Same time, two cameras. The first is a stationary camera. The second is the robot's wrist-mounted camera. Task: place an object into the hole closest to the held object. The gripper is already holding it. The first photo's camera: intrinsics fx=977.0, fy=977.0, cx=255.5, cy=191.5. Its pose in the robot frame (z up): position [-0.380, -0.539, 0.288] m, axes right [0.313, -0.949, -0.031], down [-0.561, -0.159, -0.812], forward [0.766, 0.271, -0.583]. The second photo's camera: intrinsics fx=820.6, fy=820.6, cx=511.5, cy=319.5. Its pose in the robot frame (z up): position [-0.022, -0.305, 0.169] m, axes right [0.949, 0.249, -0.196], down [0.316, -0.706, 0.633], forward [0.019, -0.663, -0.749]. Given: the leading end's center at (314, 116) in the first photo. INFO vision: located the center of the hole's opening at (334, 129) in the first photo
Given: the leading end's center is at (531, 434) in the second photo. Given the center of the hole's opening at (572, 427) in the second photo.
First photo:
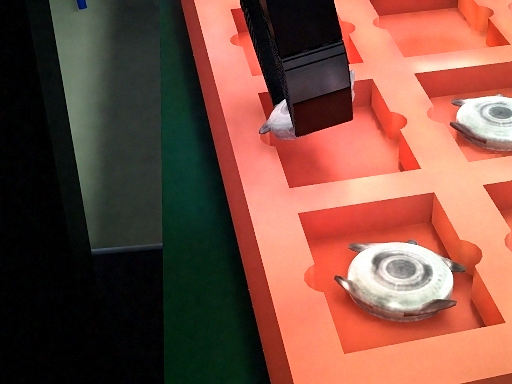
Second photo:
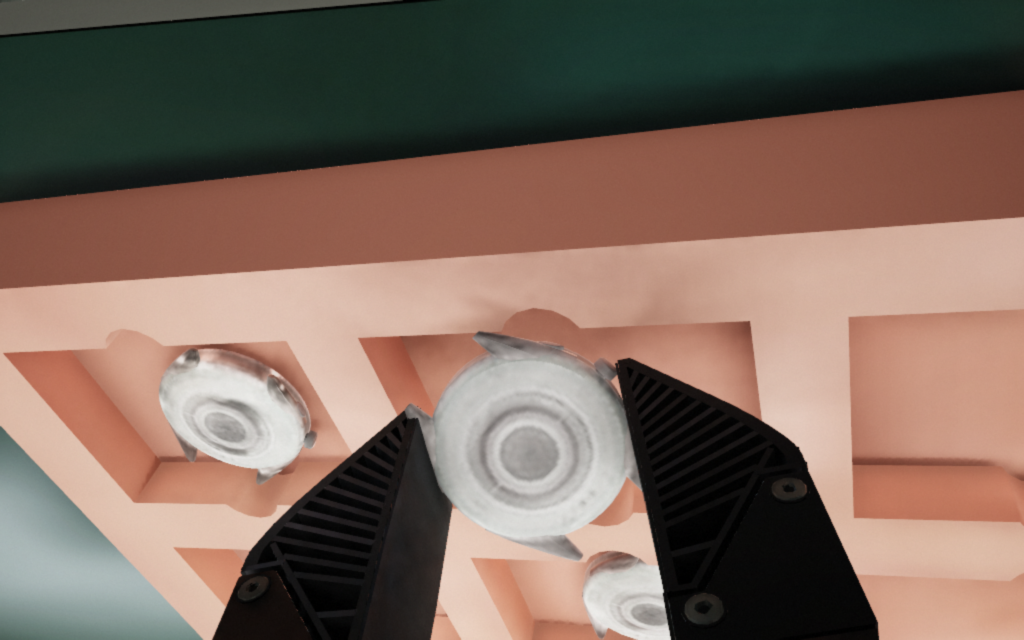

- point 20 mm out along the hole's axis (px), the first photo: (335, 93)
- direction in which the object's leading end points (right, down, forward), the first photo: [0.47, 0.79, 0.39]
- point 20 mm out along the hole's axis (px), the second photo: (558, 497)
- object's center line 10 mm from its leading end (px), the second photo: (529, 453)
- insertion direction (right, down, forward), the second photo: [0.20, -0.63, 0.75]
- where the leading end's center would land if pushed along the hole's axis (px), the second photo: (540, 395)
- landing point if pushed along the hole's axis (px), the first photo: (314, 138)
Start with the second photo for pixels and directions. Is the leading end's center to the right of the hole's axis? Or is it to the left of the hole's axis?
left
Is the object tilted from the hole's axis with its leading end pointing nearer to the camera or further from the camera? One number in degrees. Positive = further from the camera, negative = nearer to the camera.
27.6
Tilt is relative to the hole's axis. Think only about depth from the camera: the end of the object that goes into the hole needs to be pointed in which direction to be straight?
Toward the camera
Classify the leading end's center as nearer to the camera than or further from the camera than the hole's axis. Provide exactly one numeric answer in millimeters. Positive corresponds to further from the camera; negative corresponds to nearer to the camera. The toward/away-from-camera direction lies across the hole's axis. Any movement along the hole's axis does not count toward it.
-8
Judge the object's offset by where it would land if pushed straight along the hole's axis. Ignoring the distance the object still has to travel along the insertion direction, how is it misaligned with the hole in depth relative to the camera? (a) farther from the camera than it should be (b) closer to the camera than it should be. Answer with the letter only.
b
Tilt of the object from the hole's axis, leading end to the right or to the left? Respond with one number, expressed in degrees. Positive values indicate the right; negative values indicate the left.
-3.7
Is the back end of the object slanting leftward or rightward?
It slants rightward.
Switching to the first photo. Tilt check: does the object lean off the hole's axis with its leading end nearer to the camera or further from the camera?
nearer
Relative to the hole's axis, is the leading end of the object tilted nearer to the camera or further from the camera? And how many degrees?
nearer, 7.3°
